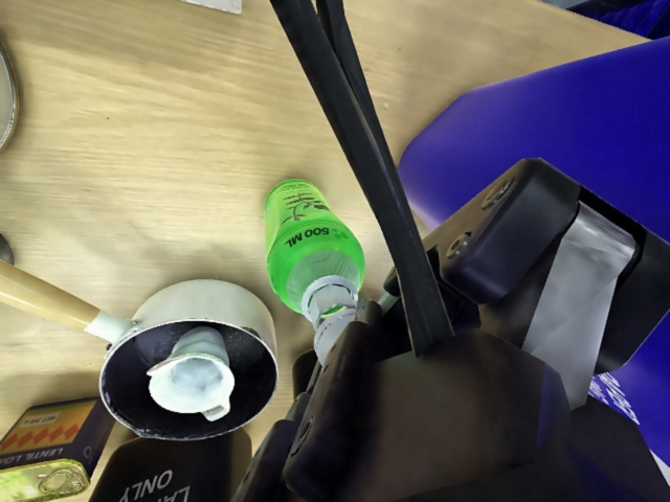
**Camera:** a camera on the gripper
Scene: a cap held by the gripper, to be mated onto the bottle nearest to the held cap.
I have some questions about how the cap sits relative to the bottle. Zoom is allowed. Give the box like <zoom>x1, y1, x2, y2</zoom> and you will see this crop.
<zoom>280, 280, 390, 390</zoom>
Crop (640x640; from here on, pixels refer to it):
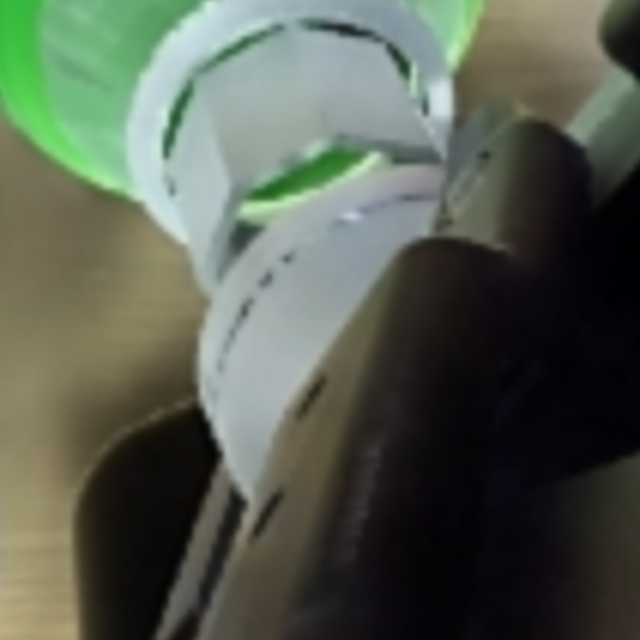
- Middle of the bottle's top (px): (340, 253)
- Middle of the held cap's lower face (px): (369, 326)
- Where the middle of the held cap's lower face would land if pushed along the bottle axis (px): (343, 258)
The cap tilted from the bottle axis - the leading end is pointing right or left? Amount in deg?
9 degrees left
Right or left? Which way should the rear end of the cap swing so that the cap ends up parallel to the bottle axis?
Left
